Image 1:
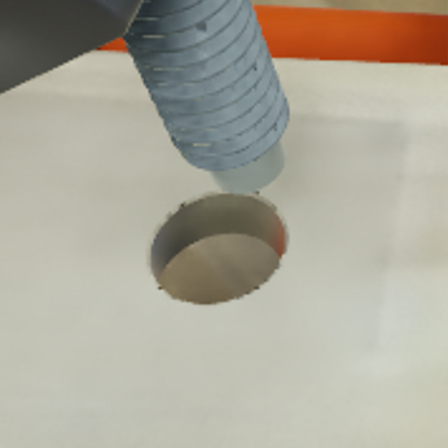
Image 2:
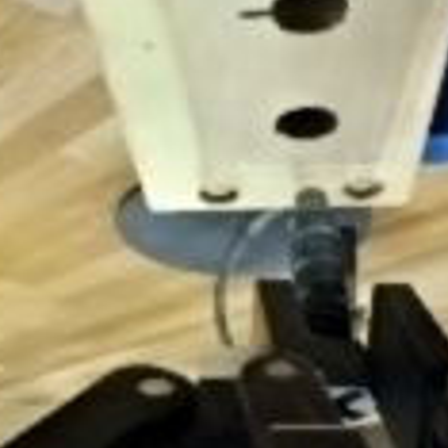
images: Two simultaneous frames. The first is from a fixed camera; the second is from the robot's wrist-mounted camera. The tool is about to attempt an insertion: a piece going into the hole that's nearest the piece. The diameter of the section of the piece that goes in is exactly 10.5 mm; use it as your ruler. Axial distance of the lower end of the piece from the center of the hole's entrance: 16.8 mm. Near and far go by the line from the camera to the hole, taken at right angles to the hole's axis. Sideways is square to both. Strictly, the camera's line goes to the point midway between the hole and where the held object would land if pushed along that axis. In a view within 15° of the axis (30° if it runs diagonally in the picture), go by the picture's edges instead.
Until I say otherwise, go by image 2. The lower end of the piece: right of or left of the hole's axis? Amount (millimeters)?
right, 0.2 mm
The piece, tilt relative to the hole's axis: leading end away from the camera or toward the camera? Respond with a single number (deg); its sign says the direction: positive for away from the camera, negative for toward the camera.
12
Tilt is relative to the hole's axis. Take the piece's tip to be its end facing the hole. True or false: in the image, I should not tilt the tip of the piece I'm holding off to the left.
True
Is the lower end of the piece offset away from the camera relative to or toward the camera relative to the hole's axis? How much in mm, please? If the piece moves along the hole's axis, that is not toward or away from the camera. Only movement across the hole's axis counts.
away, 3.4 mm
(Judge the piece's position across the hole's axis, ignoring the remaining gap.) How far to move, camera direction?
3.4 mm toward the camera.
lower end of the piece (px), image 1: (250, 167)
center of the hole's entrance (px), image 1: (219, 245)
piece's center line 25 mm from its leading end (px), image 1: (188, 20)
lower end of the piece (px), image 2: (310, 197)
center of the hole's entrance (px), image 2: (306, 124)
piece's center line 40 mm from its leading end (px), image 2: (326, 354)
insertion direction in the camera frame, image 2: [0.05, -0.92, 0.40]
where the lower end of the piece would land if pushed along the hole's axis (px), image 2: (308, 132)
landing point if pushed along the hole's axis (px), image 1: (252, 242)
